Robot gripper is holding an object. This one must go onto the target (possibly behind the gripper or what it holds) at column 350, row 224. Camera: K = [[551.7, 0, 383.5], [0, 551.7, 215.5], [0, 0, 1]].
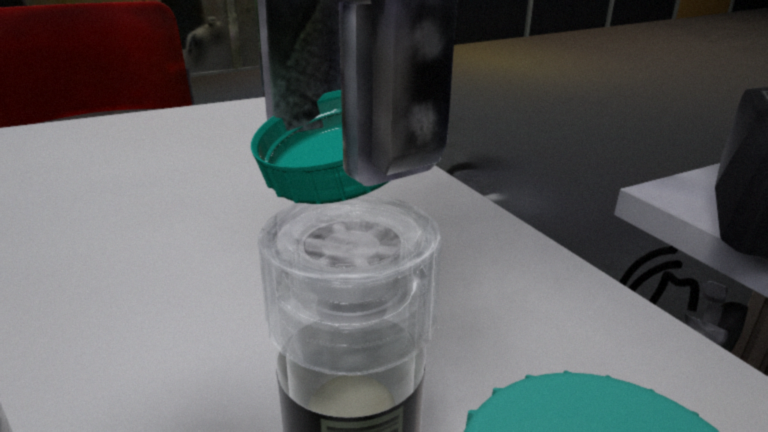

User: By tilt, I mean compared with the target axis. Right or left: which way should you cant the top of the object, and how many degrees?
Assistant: Right, 13 degrees
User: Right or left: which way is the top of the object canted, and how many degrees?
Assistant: Left, 13 degrees
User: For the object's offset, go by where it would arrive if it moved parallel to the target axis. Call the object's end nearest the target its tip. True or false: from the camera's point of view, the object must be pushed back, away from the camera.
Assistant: False
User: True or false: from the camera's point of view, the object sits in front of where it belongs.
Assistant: False
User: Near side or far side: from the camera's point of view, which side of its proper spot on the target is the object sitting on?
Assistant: Far side
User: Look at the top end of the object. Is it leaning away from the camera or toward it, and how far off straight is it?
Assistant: Toward the camera, 8 degrees
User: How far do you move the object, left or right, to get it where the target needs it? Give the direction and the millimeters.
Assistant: 2 mm right
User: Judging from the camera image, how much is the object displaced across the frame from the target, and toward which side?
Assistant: 2 mm toward the left
